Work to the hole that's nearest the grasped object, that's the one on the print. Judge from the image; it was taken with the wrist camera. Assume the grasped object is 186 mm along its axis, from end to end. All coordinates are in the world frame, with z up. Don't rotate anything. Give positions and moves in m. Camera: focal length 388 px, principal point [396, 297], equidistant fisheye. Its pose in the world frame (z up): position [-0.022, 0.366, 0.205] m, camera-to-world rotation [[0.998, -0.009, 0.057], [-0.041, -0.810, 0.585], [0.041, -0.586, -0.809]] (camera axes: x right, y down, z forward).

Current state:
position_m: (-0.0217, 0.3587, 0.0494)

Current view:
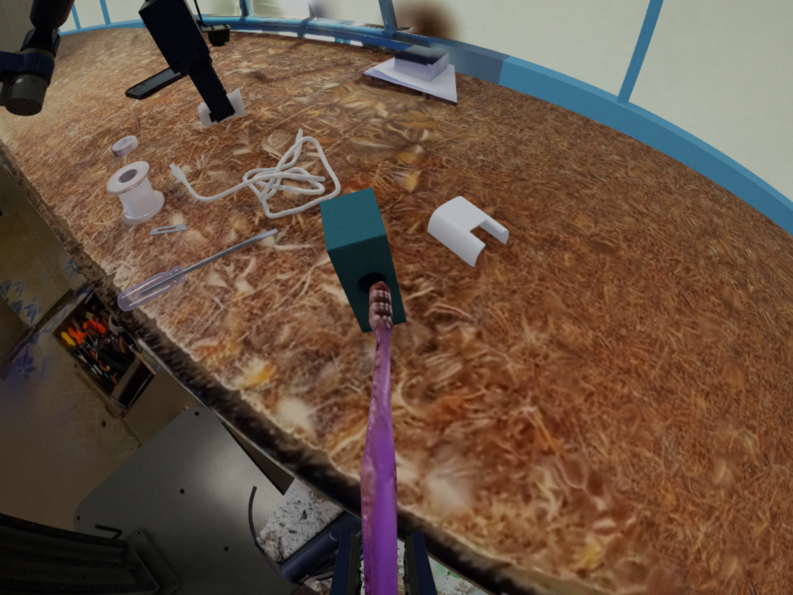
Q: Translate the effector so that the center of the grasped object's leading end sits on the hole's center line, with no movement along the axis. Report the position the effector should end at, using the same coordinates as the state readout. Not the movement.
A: (-0.0258, 0.3579, 0.0470)
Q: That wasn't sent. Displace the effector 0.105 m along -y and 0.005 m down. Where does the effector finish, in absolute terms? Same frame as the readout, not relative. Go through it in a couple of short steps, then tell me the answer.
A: Now at (-0.0217, 0.3587, 0.0494)
Move by (0.0000, -0.1050, -0.0050)
x: -0.0217 + 0.0000 = -0.0217
y: 0.3587 - 0.1050 = 0.2537
z: 0.0494 - 0.0050 = 0.0444
=> (-0.0217, 0.2537, 0.0444)
